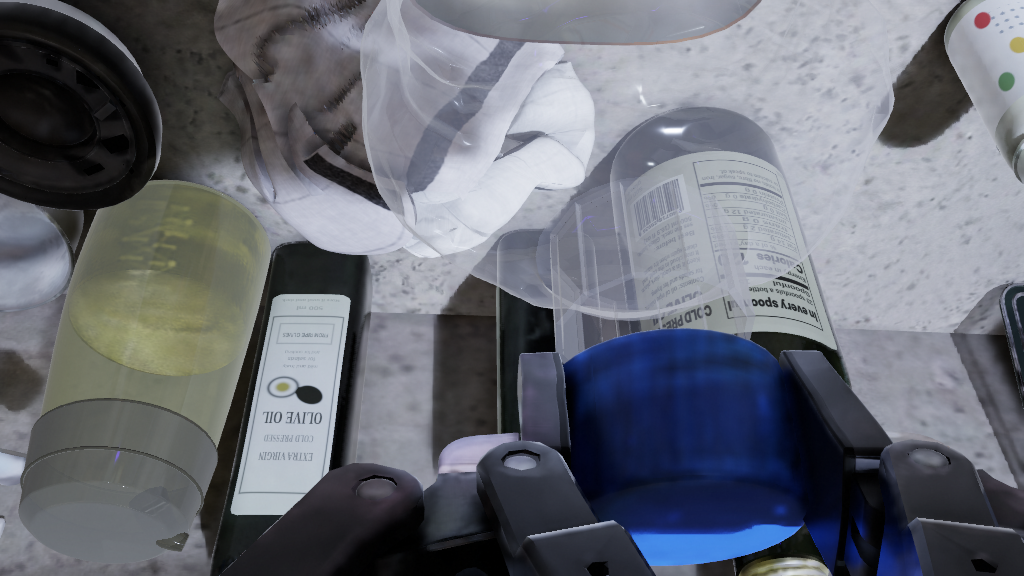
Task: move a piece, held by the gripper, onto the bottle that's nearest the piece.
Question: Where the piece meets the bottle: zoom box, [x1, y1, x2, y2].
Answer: [430, 106, 900, 576]
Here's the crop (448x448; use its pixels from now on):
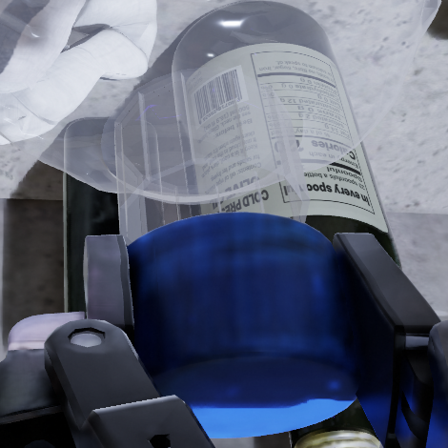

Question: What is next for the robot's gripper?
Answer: Swing the piece's back end 7° towards the camera, pivoting on its leading end. Move the piece 5 mm towards the camera. Then slide it straight on.

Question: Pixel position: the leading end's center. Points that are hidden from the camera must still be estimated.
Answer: [222, 267]

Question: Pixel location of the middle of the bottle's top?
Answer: [213, 219]

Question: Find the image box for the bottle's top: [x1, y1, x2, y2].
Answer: [118, 156, 308, 273]

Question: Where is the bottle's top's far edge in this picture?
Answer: [220, 273]

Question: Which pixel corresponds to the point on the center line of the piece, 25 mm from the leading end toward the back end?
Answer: [237, 394]

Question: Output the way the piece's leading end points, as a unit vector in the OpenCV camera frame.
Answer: [-0.01, -0.83, 0.56]

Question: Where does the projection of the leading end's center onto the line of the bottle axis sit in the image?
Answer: [217, 251]

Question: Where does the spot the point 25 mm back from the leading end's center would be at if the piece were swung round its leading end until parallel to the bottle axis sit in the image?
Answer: [240, 387]

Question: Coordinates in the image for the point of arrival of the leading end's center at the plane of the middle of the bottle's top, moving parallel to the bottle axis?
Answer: [217, 236]
